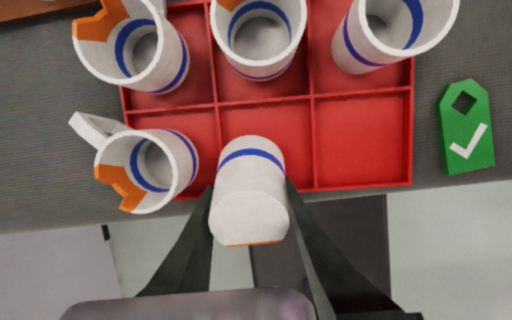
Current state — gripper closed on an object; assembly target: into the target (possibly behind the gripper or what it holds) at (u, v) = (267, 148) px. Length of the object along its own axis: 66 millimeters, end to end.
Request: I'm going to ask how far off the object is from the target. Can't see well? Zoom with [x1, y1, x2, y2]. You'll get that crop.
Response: [110, 50, 330, 270]
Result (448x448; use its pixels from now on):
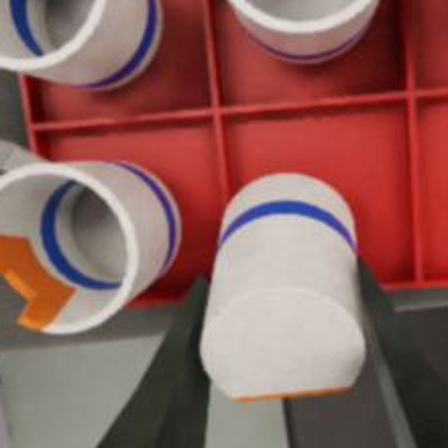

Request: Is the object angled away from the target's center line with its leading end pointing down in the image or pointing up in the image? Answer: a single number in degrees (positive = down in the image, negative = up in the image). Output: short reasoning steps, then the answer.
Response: Leading end at (288, 235)
50 mm back along its center line: (284, 317)
If it were straight, that would be at (277, 266)
The difference has a component of 53.2 px down in the image
At about 3.31 px/mm, that's 53.2 / 3.31 = 16.1 mm
Its rear end leans asin(16.1 / 50) = 19° that way, so its leading end points up in the image
So: -19

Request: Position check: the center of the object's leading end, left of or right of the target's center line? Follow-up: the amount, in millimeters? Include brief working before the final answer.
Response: Leading end at (288, 235), target at (319, 199)
Gap along the axis ≈ 11.9 mm
Pushed straight in, it lands at (289, 229)
Its miss has a component of 30.0 px left
Scale that way ≈ 2.41 px/mm
Offset = 30.0 / 2.41 = 12.4 mm
So: Left, 12.4 mm

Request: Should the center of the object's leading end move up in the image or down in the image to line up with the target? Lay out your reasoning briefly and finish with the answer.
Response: Leading end at (288, 235), target at (319, 199)
Gap along the axis ≈ 11.9 mm
Pushed straight in, it lands at (289, 229)
Its miss has a component of 30.4 px down in the image
Scale that way ≈ 2.39 px/mm
Offset = 30.4 / 2.39 = 12.7 mm
So: Up

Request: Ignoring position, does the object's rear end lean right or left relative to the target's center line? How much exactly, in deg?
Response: Right, 2°
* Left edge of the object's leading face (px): (221, 235)
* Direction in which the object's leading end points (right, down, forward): [0.00, -0.47, 0.89]
